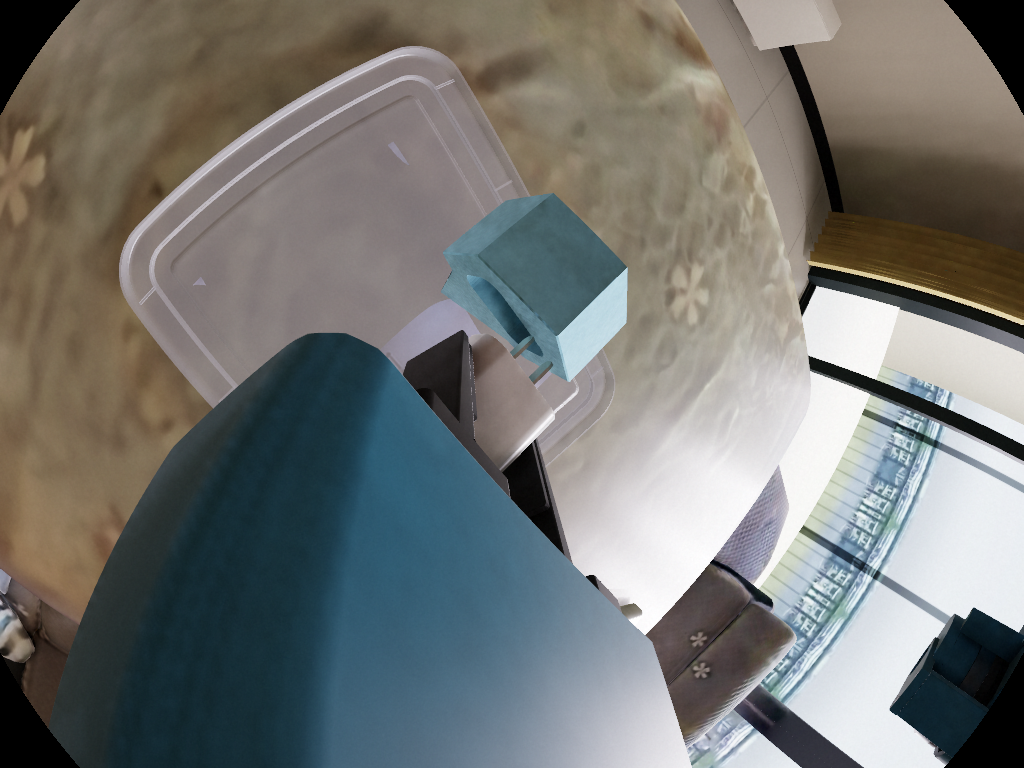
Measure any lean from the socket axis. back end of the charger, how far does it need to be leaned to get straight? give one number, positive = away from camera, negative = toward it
+7.8°

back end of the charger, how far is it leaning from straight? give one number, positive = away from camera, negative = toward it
-7.8°

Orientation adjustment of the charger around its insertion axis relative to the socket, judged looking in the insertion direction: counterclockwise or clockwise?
clockwise

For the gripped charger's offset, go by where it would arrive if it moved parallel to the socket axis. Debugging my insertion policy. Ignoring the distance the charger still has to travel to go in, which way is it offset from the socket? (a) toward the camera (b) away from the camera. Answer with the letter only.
a

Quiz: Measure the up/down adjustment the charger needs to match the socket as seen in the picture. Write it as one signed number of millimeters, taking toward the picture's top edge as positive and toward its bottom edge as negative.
+19.9 mm

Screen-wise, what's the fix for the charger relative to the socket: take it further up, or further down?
Take it further up on the screen.

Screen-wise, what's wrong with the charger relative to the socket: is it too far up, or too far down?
It's too far down on the screen.

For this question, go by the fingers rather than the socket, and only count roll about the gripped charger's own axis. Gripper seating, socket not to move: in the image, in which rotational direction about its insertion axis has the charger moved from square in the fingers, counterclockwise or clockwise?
Counterclockwise
